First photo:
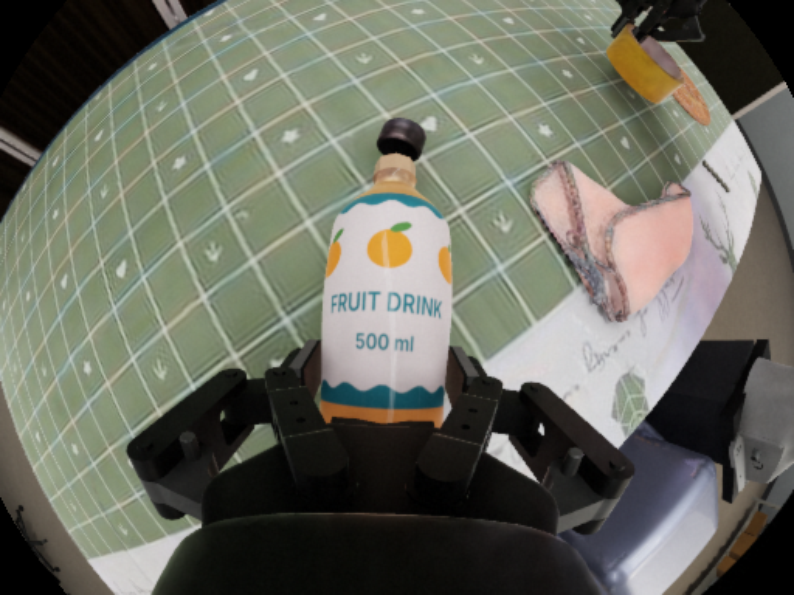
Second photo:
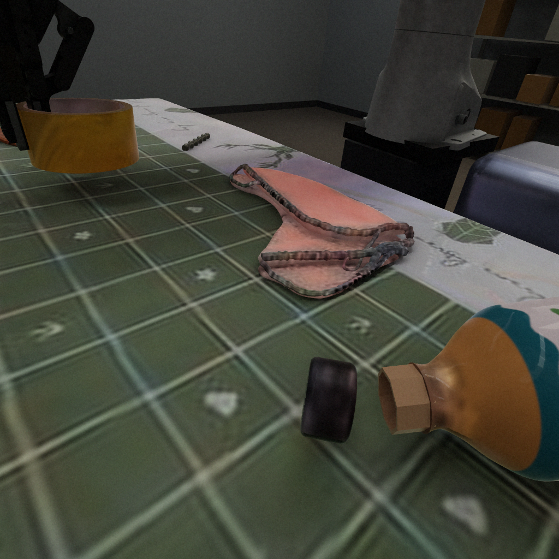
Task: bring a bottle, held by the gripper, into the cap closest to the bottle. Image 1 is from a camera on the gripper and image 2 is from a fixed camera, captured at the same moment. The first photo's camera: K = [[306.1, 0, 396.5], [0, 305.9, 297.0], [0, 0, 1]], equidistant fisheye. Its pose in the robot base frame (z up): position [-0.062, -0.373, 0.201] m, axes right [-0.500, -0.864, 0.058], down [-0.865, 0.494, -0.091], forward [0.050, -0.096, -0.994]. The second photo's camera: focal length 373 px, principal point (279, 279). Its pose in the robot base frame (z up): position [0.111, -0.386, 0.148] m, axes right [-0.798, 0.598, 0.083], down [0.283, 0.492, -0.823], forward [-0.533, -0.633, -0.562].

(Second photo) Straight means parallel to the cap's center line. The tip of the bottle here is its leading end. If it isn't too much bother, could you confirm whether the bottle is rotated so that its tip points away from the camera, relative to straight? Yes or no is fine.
No
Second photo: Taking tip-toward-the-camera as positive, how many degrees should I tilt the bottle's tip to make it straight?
-1.6 degrees
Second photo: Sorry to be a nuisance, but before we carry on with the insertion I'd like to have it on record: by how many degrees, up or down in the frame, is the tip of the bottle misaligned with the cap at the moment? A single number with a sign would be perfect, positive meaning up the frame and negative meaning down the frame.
-15.8°
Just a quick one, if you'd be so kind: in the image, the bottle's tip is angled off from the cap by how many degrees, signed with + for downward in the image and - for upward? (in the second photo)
+15.8°
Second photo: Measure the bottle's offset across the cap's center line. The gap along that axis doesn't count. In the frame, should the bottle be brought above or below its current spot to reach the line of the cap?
Below
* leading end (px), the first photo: (395, 166)
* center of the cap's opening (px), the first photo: (398, 150)
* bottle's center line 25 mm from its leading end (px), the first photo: (393, 199)
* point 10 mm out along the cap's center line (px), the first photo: (393, 163)
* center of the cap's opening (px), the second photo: (350, 402)
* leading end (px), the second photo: (386, 400)
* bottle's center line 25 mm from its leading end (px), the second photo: (452, 393)
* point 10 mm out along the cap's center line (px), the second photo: (376, 407)
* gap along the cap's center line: 13.2 mm
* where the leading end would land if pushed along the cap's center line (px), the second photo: (351, 394)
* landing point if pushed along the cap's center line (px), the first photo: (401, 149)
